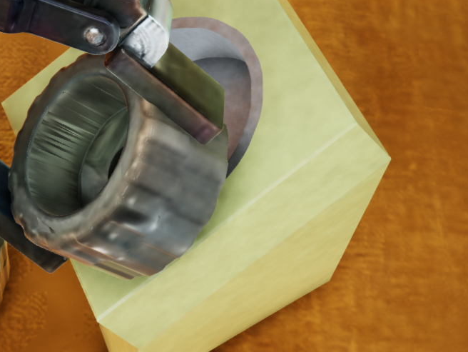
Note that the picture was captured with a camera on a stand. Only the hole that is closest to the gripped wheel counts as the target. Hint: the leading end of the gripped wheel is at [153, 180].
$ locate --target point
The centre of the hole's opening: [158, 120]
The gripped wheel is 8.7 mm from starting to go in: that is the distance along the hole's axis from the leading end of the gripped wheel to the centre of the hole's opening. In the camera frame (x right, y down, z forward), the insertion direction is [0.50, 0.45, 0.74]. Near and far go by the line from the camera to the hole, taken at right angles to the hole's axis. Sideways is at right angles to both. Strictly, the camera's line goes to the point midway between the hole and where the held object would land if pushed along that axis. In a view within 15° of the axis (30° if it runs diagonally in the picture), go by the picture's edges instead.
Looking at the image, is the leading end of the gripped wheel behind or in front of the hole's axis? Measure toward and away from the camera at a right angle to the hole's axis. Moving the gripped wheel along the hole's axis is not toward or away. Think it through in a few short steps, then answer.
Leading end at [153, 180], hole at [158, 120]
Gap along the axis ≈ 8.7 mm
Pushed straight in, it lands at [169, 193]
Its miss has a component of 54.7 px toward the viewer
Scale that way ≈ 2.44 px/mm
Offset = 54.7 / 2.44 = 22.4 mm
So: In front
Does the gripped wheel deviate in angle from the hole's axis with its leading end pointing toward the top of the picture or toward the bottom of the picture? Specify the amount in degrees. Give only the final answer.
11° up
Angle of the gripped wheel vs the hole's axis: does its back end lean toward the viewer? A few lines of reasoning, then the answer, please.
Leading end at [153, 180]
30 mm back along its center line: [76, 145]
If it were straight, that would be at [95, 133]
The difference has a component of 8.1 px away from the viewer
At about 2.52 px/mm, that's 8.1 / 2.52 = 3.2 mm
Its back end leans asin(3.2 / 30) = 6° that way, so its leading end points toward the viewer
So: No
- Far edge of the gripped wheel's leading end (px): [105, 136]
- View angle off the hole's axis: 44°
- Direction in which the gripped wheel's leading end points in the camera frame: [0.68, 0.34, 0.65]
